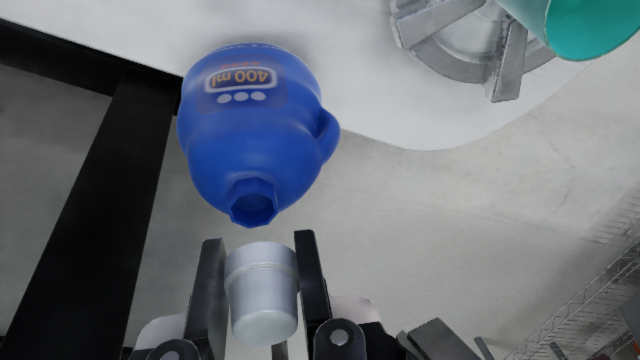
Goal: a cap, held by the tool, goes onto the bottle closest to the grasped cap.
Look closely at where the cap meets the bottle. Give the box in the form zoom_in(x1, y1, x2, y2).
zoom_in(170, 150, 380, 360)
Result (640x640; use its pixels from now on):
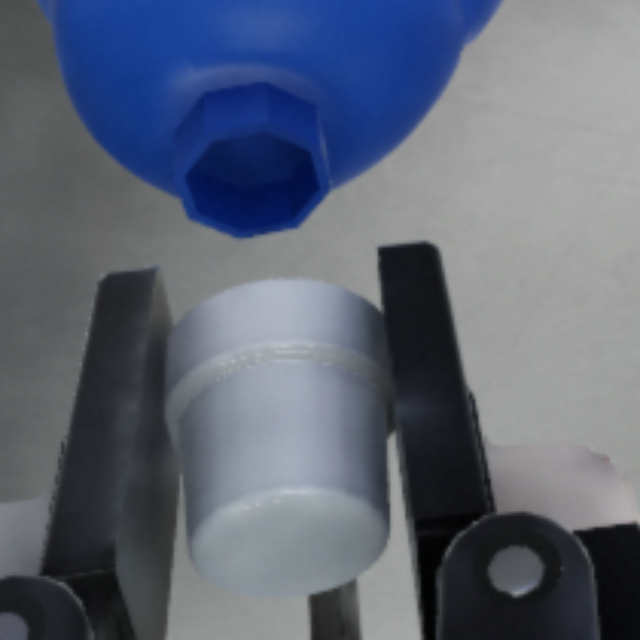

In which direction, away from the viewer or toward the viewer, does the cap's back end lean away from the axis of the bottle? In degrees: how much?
away, 1.8°

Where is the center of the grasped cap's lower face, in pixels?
(280, 351)

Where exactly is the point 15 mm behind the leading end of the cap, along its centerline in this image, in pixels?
(287, 471)

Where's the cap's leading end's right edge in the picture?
(394, 342)

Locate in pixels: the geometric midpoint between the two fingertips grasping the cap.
(280, 325)

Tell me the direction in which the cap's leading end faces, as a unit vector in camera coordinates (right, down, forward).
[-0.15, -0.65, 0.75]

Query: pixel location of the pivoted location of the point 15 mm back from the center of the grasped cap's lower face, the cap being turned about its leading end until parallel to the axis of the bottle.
(286, 469)

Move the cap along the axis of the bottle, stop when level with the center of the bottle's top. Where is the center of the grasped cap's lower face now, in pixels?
(270, 183)

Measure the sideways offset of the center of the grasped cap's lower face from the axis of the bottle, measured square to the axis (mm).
2 mm
